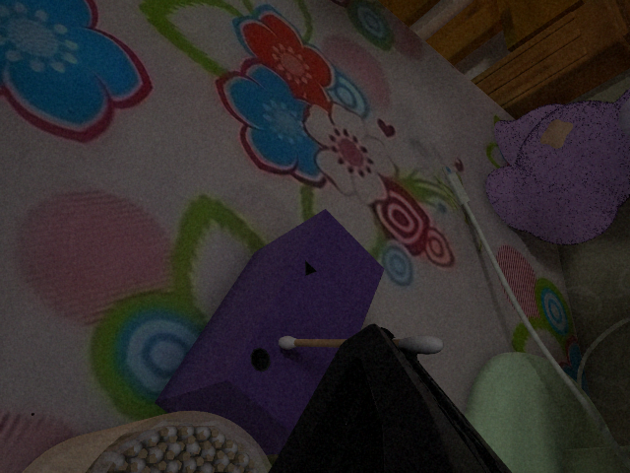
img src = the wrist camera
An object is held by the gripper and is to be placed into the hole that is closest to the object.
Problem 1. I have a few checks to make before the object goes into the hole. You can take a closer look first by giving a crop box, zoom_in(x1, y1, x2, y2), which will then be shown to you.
zoom_in(240, 270, 350, 380)
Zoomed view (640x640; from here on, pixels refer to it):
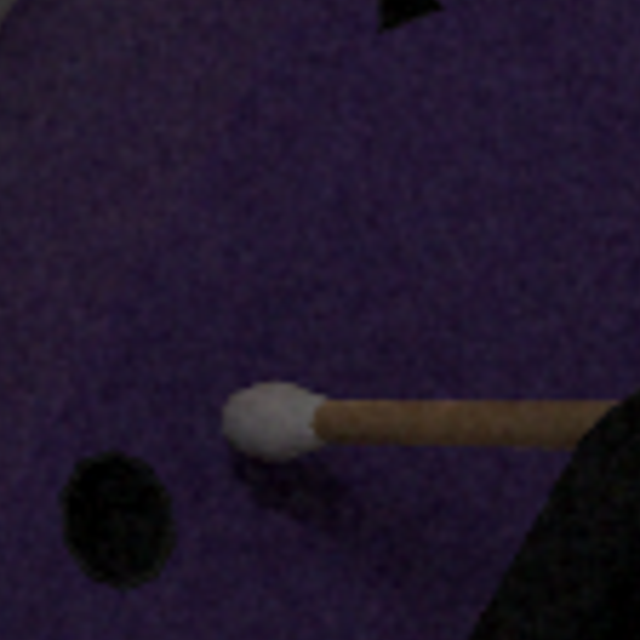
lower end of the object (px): (236, 420)
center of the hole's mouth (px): (118, 519)
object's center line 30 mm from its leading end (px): (560, 426)
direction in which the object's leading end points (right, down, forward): [-0.56, 0.16, 0.81]
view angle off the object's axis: 30°
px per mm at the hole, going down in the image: 18.7
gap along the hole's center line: 4.9 mm
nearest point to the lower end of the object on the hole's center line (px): (169, 502)
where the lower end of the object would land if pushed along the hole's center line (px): (184, 439)
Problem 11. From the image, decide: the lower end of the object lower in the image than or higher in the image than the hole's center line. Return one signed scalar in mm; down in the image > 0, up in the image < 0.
-2.9
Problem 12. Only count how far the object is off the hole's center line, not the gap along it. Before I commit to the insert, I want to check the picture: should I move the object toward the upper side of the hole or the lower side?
Move it toward the lower side in the picture.
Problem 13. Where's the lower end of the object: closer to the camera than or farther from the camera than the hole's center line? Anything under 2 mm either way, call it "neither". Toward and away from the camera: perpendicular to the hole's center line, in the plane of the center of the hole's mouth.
farther
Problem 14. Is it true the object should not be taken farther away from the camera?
Yes
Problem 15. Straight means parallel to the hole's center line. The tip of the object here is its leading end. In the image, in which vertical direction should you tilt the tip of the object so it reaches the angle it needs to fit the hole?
Down
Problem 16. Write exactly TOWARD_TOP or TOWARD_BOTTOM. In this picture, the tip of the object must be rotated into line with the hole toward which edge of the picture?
TOWARD_BOTTOM
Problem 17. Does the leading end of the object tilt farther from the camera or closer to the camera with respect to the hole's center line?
farther
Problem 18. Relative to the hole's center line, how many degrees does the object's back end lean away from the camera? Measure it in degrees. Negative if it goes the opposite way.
-9
